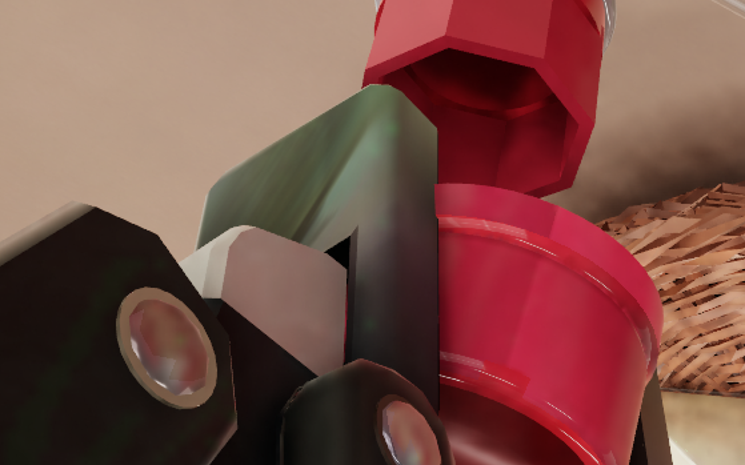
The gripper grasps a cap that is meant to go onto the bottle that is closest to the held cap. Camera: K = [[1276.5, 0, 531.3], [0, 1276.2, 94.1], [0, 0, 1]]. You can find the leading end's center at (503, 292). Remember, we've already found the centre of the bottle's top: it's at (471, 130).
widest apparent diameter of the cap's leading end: 326 px
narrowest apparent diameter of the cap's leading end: 184 px
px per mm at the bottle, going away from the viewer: 7.2
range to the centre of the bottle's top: 12.4 cm
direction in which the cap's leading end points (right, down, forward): [0.25, -0.70, 0.68]
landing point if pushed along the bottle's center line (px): (523, 162)
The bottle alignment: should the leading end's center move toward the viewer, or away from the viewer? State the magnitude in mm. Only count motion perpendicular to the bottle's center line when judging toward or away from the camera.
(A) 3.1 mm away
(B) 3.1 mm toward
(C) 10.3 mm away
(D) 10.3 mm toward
B
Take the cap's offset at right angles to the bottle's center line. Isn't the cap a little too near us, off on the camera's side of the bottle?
No
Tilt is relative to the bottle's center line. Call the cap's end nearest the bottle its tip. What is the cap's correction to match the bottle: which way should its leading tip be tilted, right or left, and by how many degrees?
Left, 7.8 degrees
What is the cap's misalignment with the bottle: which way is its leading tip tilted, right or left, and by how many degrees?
Right, 7.8 degrees
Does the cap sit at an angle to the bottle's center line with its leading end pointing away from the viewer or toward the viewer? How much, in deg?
toward, 4.0°
